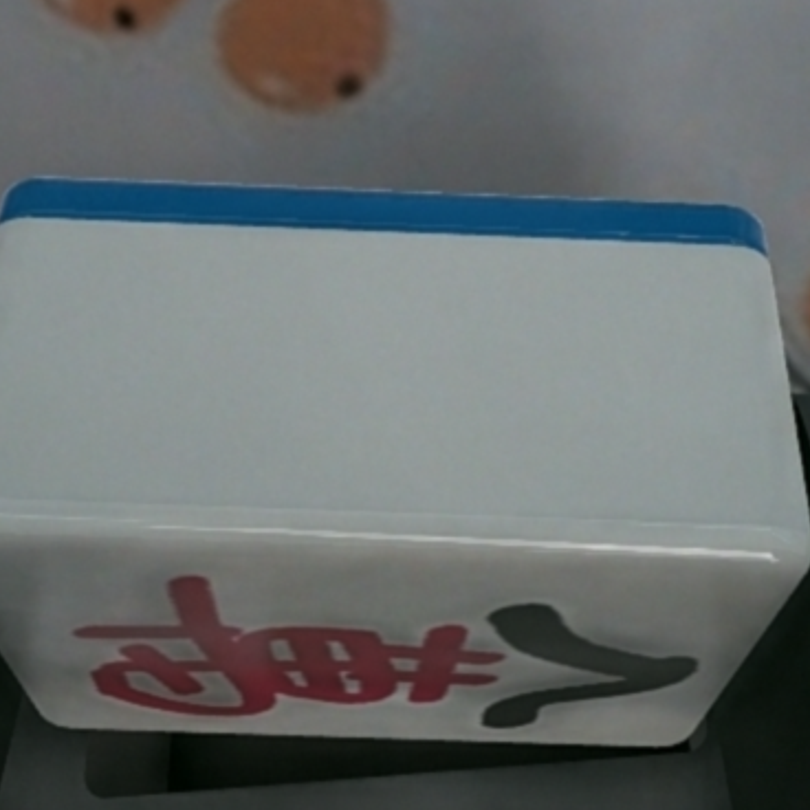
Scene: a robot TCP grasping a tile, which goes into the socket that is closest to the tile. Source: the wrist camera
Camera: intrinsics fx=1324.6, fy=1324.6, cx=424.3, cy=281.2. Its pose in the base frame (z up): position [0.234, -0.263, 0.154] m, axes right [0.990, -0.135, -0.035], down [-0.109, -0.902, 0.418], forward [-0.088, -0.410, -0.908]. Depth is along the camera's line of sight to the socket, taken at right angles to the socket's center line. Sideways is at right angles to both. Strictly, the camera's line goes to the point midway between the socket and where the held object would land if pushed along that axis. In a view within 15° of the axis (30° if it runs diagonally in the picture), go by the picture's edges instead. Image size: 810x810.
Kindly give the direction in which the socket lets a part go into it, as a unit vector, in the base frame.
[0.00, -0.87, -0.49]

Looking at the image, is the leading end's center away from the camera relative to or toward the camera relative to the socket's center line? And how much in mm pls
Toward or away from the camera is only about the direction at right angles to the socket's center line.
0.3 mm toward

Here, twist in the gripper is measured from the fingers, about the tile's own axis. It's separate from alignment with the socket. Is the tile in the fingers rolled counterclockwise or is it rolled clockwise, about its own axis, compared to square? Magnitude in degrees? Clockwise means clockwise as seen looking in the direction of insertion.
1° clockwise

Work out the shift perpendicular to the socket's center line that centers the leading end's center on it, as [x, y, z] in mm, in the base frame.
[-0.1, 0.1, -0.2]

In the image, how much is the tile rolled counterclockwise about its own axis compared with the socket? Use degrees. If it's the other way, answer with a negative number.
-3

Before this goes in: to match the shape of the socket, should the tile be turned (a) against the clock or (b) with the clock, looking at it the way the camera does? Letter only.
a

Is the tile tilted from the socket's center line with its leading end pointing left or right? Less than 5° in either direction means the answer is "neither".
Left

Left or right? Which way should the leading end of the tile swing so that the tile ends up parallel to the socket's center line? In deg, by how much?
9° right

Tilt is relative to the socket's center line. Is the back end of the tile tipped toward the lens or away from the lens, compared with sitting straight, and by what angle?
Toward the lens, 5°

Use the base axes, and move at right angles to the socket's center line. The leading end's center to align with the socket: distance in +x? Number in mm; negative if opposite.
-0.1

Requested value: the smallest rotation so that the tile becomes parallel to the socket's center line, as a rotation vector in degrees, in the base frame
[-1, -5, 9]

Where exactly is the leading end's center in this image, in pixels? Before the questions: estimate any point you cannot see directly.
(373, 587)

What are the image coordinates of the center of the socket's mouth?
(386, 618)

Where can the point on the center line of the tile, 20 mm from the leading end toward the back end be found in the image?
(376, 457)

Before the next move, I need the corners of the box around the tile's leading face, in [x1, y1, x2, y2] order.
[43, 441, 686, 753]

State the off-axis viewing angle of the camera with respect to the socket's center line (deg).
23

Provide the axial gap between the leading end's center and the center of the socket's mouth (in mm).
6.4

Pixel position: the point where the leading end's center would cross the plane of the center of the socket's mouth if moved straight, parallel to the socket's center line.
(387, 621)

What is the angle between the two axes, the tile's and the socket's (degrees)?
10
